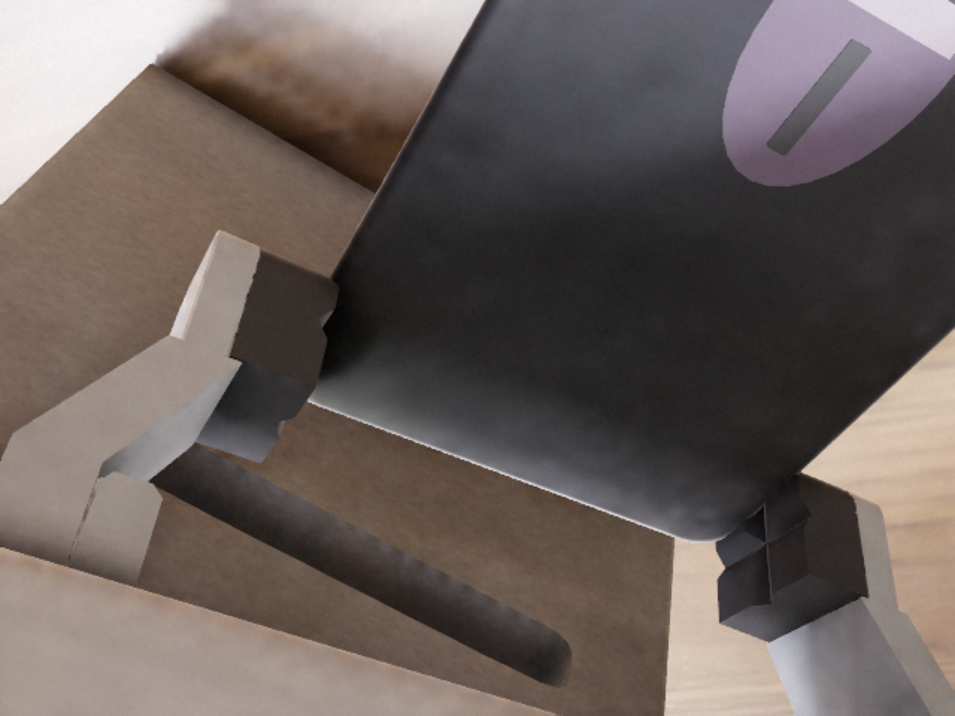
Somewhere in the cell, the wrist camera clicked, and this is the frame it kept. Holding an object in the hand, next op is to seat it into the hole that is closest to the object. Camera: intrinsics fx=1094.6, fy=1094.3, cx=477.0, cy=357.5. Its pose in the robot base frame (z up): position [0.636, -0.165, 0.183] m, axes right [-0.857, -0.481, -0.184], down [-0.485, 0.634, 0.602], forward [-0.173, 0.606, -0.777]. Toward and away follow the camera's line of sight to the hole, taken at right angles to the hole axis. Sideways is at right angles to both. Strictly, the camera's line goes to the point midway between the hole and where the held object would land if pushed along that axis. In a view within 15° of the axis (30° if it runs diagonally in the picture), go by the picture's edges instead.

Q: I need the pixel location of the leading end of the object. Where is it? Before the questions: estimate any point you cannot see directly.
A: [508, 469]

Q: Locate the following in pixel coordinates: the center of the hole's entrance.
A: [354, 557]

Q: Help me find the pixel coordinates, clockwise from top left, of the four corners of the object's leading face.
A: [291, 378], [698, 529], [702, 552], [286, 400]

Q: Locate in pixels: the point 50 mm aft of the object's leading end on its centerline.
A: [737, 189]

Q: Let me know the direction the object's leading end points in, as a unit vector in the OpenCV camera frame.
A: [-0.47, 0.66, 0.59]

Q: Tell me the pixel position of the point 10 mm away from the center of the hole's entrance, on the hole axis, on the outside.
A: [385, 518]

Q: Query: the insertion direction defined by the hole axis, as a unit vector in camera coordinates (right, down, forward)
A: [-0.48, 0.63, 0.61]

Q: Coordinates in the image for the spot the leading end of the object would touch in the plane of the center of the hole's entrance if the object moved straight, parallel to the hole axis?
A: [428, 561]

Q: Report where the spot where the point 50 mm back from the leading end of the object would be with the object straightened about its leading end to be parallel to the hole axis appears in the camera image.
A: [744, 198]

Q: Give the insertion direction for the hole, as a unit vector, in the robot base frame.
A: [0.00, 1.00, 0.00]

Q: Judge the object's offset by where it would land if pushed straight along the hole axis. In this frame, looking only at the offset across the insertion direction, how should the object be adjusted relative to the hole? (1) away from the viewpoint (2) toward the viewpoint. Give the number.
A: 2

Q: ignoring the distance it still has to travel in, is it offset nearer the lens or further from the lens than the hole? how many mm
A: further from the lens, 8.3 mm

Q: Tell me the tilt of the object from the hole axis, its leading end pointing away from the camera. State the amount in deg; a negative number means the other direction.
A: -1.0

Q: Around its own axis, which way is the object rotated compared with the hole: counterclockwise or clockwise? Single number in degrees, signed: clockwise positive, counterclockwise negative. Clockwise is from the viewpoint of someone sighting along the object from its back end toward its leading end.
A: -10.9

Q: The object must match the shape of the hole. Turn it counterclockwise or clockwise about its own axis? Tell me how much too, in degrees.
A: Clockwise, 10.9°

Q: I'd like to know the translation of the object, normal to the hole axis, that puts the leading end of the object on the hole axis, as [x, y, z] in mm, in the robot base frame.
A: [10.5, 0.0, 5.5]

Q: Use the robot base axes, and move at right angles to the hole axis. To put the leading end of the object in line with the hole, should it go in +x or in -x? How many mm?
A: +x, 10.5 mm

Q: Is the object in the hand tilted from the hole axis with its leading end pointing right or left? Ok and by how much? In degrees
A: Right, 1.4°

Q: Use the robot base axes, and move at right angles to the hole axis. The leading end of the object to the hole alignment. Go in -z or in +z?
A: +z

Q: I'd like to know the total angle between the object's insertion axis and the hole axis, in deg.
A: 1.7°
